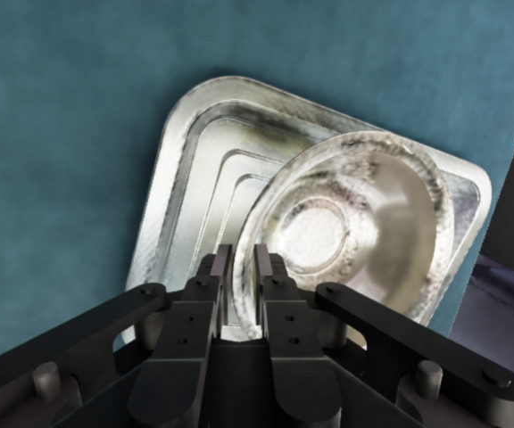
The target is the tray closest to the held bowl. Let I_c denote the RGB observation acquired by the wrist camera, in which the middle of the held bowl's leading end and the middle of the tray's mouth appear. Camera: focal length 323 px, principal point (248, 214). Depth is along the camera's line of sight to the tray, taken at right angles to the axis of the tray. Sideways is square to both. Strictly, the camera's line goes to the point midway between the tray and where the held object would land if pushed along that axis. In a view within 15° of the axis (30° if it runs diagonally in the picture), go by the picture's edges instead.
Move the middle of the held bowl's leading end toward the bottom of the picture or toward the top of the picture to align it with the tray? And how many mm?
4.7 mm down

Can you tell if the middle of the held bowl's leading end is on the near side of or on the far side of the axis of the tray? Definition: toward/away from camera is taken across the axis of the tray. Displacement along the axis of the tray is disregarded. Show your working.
Leading end at (312, 237), tray at (328, 262)
Gap along the axis ≈ 4.9 mm
Pushed straight in, it lands at (309, 234)
Its miss has a component of 33.6 px to the near side
Scale that way ≈ 1.19 px/mm
Offset = 33.6 / 1.19 = 28.2 mm
So: Near side

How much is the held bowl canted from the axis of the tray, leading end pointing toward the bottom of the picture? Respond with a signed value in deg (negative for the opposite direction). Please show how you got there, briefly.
Leading end at (312, 237)
30 mm back along its center line: (341, 254)
If it were straight, that would be at (338, 260)
The difference has a component of 6.0 px toward the top of the picture
At about 1.85 px/mm, that's 6.0 / 1.85 = 3.2 mm
Its rear end leans asin(3.2 / 30) = 6° that way, so its leading end points toward the bottom of the picture
So: 6

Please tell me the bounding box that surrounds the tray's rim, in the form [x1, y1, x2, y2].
[132, 86, 491, 358]

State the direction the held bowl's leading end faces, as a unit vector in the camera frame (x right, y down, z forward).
[-0.33, -0.25, 0.91]

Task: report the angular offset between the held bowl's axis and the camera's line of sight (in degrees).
36

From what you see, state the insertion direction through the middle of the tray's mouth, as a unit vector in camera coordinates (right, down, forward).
[-0.29, -0.36, 0.89]

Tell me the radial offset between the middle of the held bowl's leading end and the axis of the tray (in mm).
28.7
